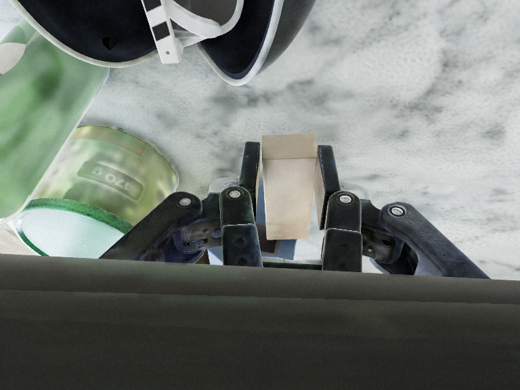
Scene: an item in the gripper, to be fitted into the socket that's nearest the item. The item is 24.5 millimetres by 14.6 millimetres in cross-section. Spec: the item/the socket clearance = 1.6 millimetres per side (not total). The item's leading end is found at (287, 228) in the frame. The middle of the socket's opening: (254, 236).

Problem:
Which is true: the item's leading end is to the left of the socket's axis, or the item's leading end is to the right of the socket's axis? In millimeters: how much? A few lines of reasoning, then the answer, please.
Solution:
Leading end at (287, 228), socket at (254, 236)
Gap along the axis ≈ 10.6 mm
Pushed straight in, it lands at (286, 237)
Its miss has a component of 31.7 px right
Scale that way ≈ 1.63 px/mm
Offset = 31.7 / 1.63 = 19.4 mm
So: 19.4 mm right
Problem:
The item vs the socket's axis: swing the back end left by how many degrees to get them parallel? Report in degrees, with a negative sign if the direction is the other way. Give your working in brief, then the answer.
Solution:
Leading end at (287, 228)
50 mm back along its center line: (288, 179)
If it were straight, that would be at (293, 178)
The difference has a component of 5.3 px left
At about 2.01 px/mm, that's 5.3 / 2.01 = 2.6 mm
Its back end leans asin(2.6 / 50) = 3° that way, so its leading end points right
So: -3
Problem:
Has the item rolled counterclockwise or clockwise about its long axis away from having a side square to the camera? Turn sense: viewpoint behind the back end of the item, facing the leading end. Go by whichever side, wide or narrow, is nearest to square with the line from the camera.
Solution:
counterclockwise
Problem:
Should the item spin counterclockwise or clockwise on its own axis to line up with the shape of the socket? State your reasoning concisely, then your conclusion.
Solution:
Across its leading end, its midline runs from (266, 229) to (307, 228)
Matched to the socket, that would run from (266, 225) to (307, 232)
So it's rolled about 13° counterclockwise
So: clockwise
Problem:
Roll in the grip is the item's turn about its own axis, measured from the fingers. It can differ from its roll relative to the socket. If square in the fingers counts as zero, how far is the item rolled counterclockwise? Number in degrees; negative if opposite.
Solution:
+3
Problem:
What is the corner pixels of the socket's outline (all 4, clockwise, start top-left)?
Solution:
(235, 220), (279, 228), (273, 253), (228, 244)
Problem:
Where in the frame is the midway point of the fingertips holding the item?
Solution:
(287, 159)
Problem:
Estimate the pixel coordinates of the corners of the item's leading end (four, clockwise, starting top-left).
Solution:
(266, 218), (307, 217), (308, 239), (266, 240)
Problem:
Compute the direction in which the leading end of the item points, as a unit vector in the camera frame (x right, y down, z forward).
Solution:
[0.04, 0.56, 0.83]
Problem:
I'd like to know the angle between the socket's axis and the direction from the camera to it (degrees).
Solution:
29
